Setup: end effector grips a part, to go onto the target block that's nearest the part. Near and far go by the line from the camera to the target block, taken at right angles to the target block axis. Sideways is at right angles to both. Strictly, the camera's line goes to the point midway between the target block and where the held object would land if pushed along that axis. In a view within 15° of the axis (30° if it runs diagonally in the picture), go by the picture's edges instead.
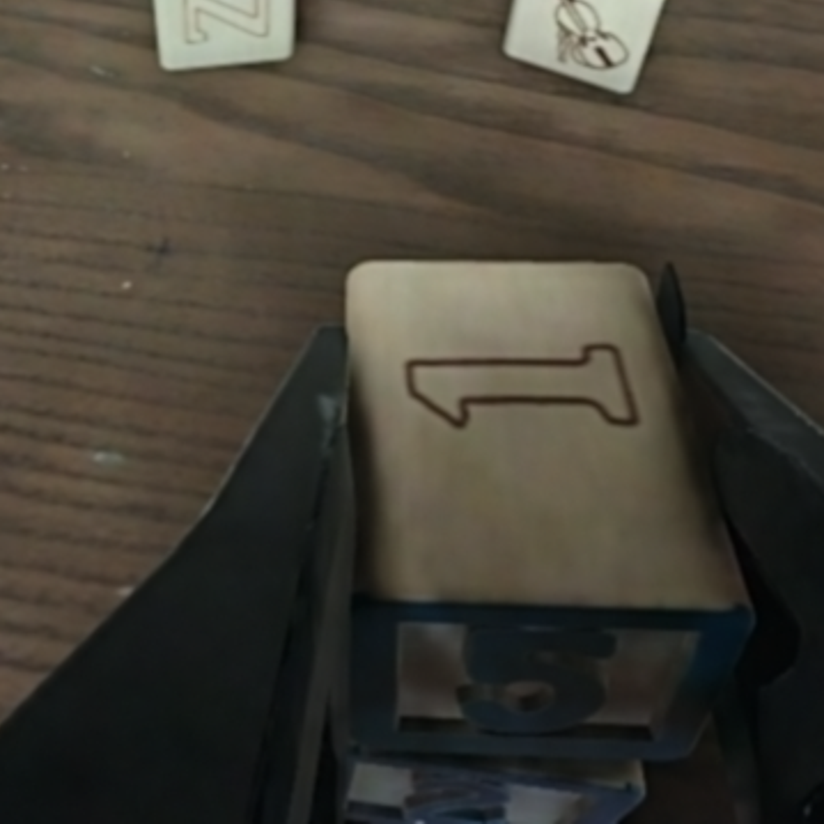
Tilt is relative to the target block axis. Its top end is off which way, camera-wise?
Away from the camera.
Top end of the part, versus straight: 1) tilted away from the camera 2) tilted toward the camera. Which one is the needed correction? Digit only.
2
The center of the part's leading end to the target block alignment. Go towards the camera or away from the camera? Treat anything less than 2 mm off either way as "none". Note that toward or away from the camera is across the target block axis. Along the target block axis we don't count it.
none
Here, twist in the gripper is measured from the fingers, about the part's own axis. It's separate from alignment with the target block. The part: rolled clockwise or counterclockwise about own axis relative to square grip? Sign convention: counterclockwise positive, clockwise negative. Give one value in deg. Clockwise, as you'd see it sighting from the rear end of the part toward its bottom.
2
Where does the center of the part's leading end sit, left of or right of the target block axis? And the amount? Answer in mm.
right, 0.6 mm
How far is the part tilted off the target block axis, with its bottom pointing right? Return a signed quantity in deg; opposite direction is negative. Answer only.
6
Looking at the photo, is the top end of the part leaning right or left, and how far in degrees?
Left, 6°
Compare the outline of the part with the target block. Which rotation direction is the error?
Counterclockwise
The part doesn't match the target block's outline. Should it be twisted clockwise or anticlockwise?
clockwise
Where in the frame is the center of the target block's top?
[484, 581]
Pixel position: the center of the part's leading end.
[495, 568]
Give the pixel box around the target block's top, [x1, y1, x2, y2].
[340, 419, 647, 796]
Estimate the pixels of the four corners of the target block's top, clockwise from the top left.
[360, 419], [596, 447], [647, 796], [340, 752]
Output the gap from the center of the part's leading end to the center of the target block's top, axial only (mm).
3.7 mm
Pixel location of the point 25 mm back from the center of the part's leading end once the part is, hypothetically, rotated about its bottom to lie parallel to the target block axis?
[540, 460]
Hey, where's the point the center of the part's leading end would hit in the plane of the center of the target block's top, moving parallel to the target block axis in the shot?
[490, 581]
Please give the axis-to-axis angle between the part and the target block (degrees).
7 deg
